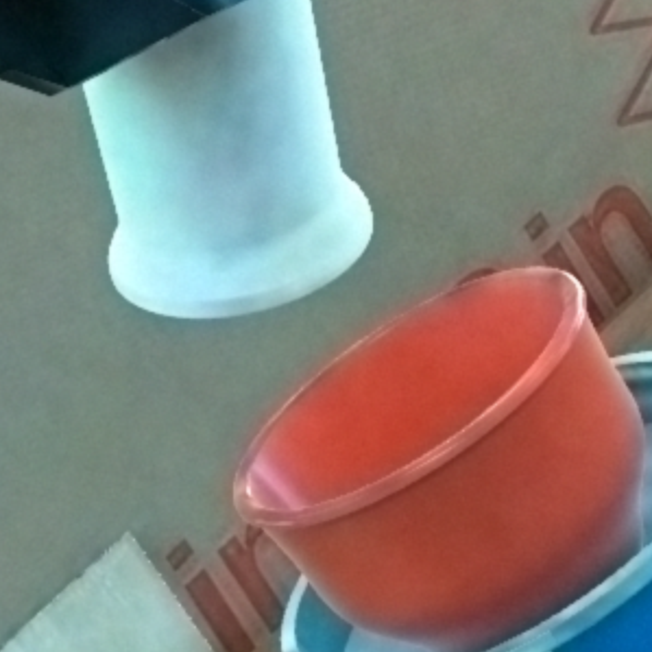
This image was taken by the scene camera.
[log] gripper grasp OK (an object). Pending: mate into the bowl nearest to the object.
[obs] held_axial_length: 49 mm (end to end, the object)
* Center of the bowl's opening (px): x=399, y=387
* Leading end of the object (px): x=240, y=245
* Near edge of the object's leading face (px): x=267, y=311
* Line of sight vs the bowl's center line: 70°
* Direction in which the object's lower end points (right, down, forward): [0.23, 0.81, 0.54]
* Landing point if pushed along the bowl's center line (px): x=368, y=429

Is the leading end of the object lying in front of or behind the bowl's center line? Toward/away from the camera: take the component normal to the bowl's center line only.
In front

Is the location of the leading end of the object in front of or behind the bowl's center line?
In front

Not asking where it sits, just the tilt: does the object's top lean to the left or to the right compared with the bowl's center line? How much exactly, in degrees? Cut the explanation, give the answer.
19° right

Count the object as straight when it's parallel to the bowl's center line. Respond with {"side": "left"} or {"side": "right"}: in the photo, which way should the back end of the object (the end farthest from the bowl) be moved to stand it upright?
{"side": "left"}

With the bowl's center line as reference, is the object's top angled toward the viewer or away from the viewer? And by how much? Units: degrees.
18° toward

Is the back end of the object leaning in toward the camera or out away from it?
toward

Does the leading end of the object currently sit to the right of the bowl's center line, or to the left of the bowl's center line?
Left

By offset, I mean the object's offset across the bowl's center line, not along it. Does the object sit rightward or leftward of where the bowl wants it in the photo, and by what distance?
Leftward, 5.5 mm
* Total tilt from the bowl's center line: 26°
